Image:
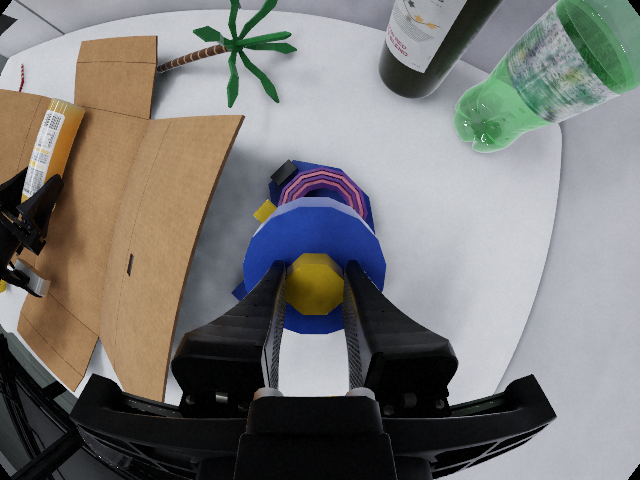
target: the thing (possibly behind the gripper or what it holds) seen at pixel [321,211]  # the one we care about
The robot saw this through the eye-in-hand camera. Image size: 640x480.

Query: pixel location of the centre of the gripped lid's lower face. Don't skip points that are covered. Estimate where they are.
(314, 257)

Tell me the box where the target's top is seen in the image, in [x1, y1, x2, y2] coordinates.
[276, 167, 366, 257]

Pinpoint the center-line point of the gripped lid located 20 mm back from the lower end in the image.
(314, 272)

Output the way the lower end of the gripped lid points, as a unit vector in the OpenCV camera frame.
[-0.02, -0.32, 0.95]

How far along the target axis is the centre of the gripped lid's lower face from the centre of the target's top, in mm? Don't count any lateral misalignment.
Can't tell exactly from nearly end-on: probably 20 to 40 mm. A look from the side would help.

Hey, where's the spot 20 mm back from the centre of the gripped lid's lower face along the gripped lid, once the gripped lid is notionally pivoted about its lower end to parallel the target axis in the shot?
(312, 261)

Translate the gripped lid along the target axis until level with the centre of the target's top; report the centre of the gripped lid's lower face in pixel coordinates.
(316, 253)

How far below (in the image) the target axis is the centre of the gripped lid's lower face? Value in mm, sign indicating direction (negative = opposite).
+28.1

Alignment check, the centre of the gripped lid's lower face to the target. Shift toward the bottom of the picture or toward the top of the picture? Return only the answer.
Up

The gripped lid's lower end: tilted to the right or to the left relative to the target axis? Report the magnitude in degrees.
3 deg left

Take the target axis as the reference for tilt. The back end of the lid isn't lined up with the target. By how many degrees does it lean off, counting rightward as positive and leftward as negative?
+3°

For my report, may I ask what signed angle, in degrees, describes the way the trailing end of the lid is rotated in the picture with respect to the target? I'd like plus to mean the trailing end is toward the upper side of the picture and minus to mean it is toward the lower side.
-17°

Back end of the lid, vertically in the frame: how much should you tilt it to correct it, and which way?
17°, up

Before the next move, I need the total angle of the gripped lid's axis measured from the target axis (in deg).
17
